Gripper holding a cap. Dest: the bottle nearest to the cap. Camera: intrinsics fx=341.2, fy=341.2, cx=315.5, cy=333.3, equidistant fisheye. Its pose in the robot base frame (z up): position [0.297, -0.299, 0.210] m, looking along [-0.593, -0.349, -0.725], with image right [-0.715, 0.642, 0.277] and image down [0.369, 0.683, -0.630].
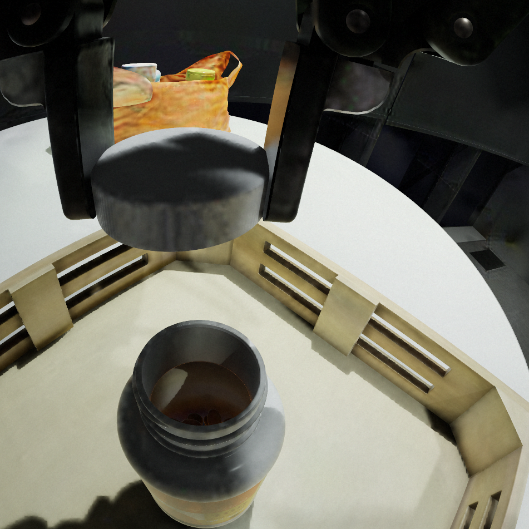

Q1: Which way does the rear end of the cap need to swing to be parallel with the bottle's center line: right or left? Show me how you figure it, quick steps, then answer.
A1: Lower end at (181, 198)
10 mm back along its center line: (181, 159)
If it were straight, that would be at (184, 159)
The difference has a component of 2.4 px left
At about 4.47 px/mm, that's 2.4 / 4.47 = 0.5 mm
Its rear end leans asin(0.5 / 10) = 3° that way, so its lower end points right
=> Right

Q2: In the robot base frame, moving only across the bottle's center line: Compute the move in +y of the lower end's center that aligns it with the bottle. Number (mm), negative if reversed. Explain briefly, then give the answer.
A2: Move right ≈ 6.0 mm, along [-0.89, 0.46, 0.00]
Move away from the camera ≈ -24.1 mm, along [-0.46, -0.89, 0.00]
y: 6.0 × 0.46 + -24.1 × -0.89 = 24.2 mm
=> 24.2

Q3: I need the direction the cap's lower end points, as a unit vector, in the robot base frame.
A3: [-0.06, -0.01, -1.00]

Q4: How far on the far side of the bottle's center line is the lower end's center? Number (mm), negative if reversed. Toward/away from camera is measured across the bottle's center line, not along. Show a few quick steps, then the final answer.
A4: Lower end at (181, 198), bottle at (200, 369)
Gap along the axis ≈ 35.4 mm
Pushed straight on, it lands at (179, 302)
Its miss has a component of 66.9 px away from the camera
Scale that way ≈ 2.78 px/mm
Offset = 66.9 / 2.78 = 24.1 mm
=> 24.1

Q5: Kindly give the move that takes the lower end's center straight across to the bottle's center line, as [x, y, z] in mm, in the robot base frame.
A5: [5.9, 24.1, 0.0]

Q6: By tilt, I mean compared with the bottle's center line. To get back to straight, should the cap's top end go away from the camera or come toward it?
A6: Away

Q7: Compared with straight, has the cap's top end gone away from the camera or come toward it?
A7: Toward
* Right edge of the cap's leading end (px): (265, 199)
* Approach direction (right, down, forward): [-0.28, 0.63, 0.73]
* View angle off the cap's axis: 59°
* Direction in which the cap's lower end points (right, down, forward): [-0.23, 0.60, 0.76]
